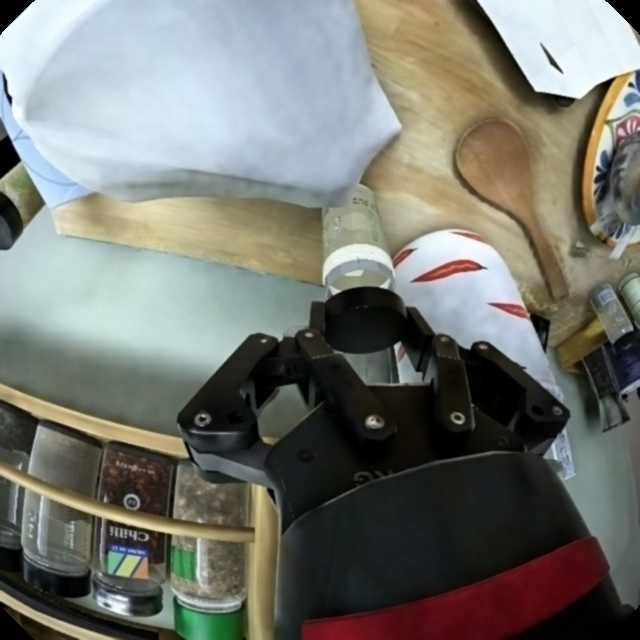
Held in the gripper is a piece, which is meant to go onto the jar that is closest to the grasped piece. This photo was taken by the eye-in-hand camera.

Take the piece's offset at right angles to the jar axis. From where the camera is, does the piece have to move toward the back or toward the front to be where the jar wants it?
back
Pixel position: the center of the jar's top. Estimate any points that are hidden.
[360, 293]
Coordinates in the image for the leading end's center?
[362, 314]
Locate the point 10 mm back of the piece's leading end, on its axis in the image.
[364, 328]
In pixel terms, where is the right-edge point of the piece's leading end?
[405, 309]
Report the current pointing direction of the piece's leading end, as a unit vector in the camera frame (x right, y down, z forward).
[-0.01, -0.82, 0.57]
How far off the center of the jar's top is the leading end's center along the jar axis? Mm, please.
18 mm
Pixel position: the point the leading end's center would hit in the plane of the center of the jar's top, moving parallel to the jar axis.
[360, 291]
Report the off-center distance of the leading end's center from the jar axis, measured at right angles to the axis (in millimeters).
2 mm
